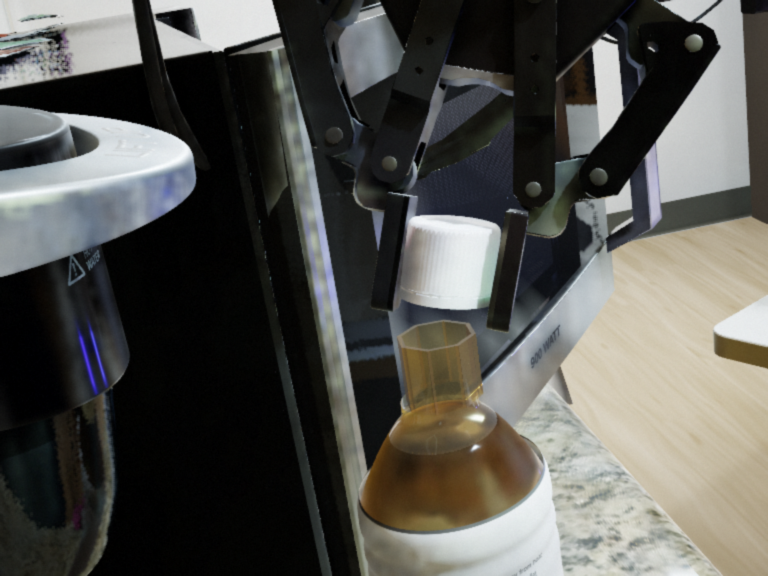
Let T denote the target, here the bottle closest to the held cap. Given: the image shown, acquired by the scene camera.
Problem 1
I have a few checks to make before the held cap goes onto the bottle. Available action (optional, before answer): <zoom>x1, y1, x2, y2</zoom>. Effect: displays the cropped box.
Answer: <zoom>330, 210, 510, 390</zoom>
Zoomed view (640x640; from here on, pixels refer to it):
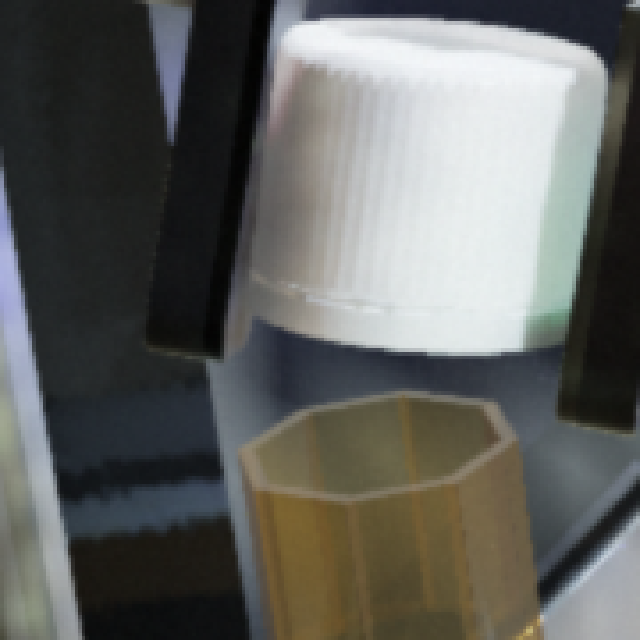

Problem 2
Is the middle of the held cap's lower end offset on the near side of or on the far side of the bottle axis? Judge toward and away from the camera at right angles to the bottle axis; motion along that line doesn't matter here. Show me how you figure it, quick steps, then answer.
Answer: Leading end at (415, 314), bottle at (376, 443)
Gap along the axis ≈ 10.9 mm
Pushed straight on, it lands at (430, 426)
Its miss has a component of 9.0 px to the far side
Scale that way ≈ 4.08 px/mm
Offset = 9.0 / 4.08 = 2.2 mm
Final answer: Far side

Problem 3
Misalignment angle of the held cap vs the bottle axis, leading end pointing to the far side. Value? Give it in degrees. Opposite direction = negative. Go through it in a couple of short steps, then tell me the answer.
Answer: If it were straight, the held cap would be seen about 70° from end-on
It's seen about 78° from end-on
Its top leans 78 - 70 = 8° to the far side, so its leading end points to the near side
Final answer: -8

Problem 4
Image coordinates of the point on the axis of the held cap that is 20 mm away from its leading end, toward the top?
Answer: (432, 94)

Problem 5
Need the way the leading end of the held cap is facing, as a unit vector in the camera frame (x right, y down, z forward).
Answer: [-0.07, 0.98, 0.21]

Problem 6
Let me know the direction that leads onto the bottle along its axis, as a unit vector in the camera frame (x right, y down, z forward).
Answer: [0.15, 0.93, 0.32]

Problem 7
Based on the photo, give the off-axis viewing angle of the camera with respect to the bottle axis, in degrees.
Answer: 68 degrees
